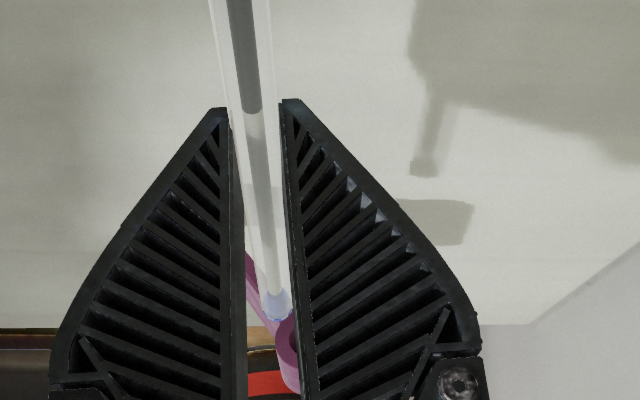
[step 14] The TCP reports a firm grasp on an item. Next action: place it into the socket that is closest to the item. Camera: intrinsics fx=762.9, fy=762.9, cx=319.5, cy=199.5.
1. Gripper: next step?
Move the item 5.9 mm right and 3.1 mm toward the camera. Then slide it straight in.
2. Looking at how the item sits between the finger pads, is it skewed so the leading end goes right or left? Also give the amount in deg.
0 degrees
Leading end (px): [277, 308]
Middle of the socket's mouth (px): [304, 339]
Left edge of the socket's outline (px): [288, 341]
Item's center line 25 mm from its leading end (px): [272, 268]
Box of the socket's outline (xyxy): [288, 323, 321, 355]
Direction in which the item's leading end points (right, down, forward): [0.00, 0.48, 0.88]
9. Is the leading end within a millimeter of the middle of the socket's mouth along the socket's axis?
No
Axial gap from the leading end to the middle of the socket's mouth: 18.7 mm
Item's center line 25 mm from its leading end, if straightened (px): [270, 270]
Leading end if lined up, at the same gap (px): [302, 316]
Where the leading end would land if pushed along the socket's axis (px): [281, 331]
